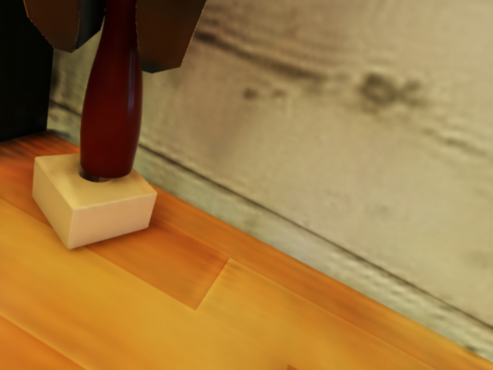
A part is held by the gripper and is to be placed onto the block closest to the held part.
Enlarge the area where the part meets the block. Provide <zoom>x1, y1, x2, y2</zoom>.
<zoom>0, 0, 290, 290</zoom>
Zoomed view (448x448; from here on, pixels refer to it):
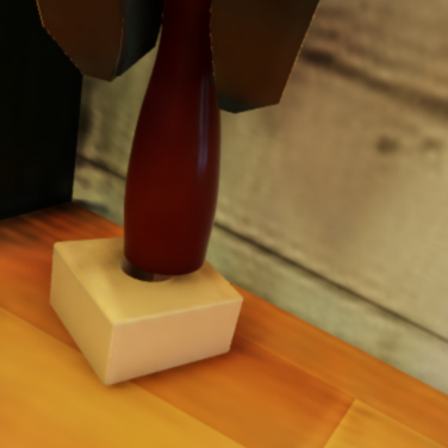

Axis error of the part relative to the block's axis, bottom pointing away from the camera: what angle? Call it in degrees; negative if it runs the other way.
-1

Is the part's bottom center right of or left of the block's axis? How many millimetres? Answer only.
right, 2 mm

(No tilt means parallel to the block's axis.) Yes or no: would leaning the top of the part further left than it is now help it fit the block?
no

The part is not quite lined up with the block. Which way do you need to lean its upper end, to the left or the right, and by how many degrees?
To the right, 3°

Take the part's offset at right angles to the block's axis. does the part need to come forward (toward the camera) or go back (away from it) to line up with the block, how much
forward, 4 mm
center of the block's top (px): [152, 270]
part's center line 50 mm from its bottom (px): [194, 21]
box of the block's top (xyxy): [52, 231, 245, 323]
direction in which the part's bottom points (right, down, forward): [-0.29, 0.84, 0.46]
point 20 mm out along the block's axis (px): [166, 188]
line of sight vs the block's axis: 58°
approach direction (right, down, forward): [-0.34, 0.82, 0.46]
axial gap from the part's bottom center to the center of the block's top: 2 mm
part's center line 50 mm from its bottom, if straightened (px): [207, 26]
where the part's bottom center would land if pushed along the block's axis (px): [164, 262]
